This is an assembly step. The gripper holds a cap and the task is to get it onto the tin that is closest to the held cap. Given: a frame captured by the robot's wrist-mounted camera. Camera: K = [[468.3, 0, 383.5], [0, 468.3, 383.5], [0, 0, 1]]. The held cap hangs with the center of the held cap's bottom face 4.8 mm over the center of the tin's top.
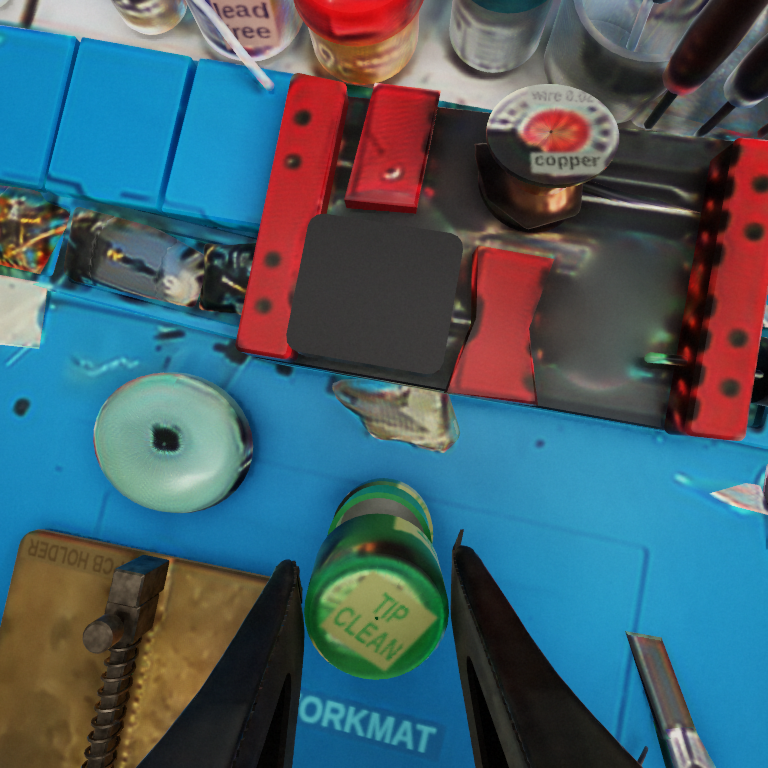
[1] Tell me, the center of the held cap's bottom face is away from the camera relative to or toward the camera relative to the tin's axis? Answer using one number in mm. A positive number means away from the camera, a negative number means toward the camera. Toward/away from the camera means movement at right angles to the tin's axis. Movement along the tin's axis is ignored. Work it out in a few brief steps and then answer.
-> Leading end at (376, 574), tin at (378, 546)
Gap along the axis ≈ 4.8 mm
Pushed straight on, it lands at (378, 567)
Its miss has a component of 21.3 px away from the camera
Scale that way ≈ 4.14 px/mm
Offset = 21.3 / 4.14 = 5.1 mm
Final answer: 5.1
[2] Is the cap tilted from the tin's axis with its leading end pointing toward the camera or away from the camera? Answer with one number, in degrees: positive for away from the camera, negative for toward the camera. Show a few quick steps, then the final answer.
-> If it were straight, the cap would be seen about 18° from end-on
It's seen about 29° from end-on
Its back end leans 29 - 18 = 11° away from the camera, so its leading end points toward the camera
Final answer: -11
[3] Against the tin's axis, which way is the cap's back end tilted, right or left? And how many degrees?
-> Right, 6°
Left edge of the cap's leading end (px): (314, 562)
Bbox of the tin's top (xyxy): [326, 492, 432, 601]
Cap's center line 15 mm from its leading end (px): (376, 612)
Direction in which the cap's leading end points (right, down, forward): [-0.02, -0.11, 0.99]
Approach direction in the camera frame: [0.05, 0.08, 1.00]
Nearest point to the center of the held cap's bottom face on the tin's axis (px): (377, 551)
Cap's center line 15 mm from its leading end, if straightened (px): (371, 598)
